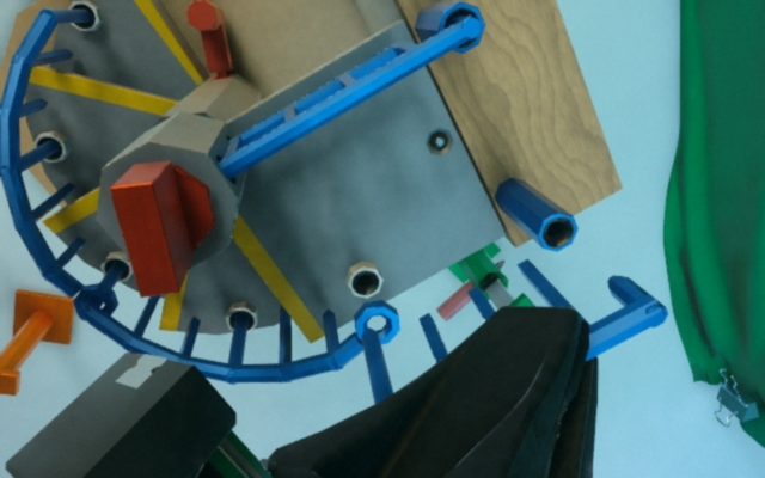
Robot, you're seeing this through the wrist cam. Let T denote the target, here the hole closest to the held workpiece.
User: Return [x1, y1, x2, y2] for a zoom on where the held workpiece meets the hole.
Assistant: [300, 270, 420, 390]
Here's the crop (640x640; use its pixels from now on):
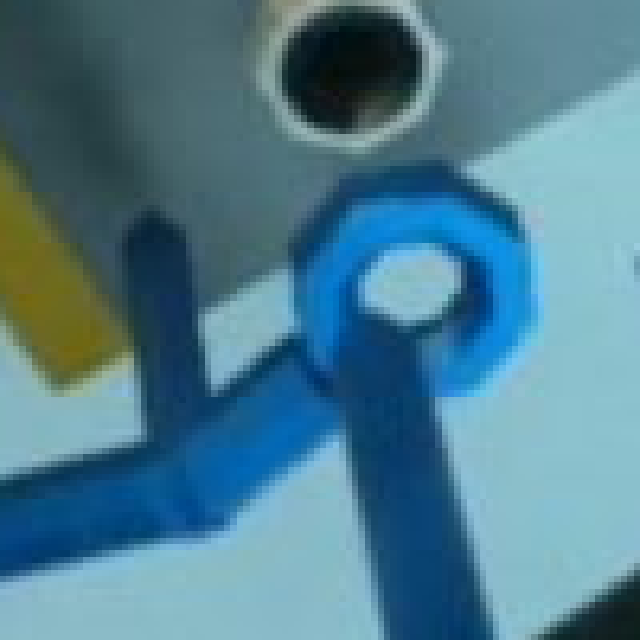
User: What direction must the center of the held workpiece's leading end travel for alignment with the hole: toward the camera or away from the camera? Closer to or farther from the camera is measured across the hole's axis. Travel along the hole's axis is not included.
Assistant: Away
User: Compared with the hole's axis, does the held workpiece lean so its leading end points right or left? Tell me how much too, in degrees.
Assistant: Right, 1°
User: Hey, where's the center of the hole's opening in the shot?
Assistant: x=416, y=301
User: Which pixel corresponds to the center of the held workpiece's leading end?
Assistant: x=368, y=326
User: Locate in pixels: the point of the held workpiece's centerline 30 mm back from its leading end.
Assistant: x=434, y=614
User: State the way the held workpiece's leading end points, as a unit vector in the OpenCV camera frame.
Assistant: [-0.15, -0.38, 0.91]
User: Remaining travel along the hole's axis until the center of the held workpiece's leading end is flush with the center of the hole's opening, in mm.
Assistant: 7.1 mm
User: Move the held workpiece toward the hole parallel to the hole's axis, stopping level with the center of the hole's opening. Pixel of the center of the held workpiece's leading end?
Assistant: x=353, y=270
